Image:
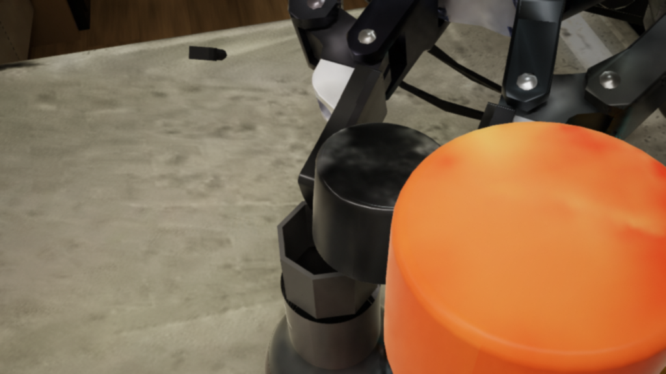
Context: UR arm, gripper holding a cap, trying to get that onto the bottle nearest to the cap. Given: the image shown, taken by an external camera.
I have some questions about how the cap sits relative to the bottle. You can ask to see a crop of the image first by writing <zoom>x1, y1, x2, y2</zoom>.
<zoom>170, 14, 530, 374</zoom>
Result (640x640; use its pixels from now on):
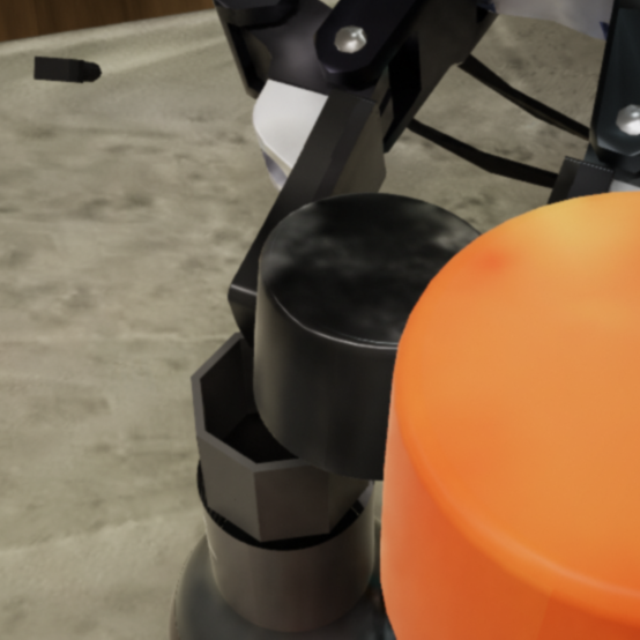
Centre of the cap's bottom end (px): (367, 392)
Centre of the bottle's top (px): (279, 394)
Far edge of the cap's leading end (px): (362, 313)
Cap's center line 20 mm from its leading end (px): (382, 287)
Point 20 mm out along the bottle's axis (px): (274, 309)
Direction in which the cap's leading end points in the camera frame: [-0.05, 0.74, 0.67]
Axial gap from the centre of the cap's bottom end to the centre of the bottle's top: 7.8 mm
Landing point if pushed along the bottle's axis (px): (366, 423)

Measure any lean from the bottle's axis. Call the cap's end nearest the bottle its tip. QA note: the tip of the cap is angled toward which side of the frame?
Left

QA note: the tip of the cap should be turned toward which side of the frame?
Right

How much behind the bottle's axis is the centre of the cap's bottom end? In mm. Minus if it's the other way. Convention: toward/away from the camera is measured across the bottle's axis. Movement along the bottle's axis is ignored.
-5.6

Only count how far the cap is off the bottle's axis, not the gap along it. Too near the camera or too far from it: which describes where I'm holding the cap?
Too near the camera.

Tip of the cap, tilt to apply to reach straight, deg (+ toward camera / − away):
-8°
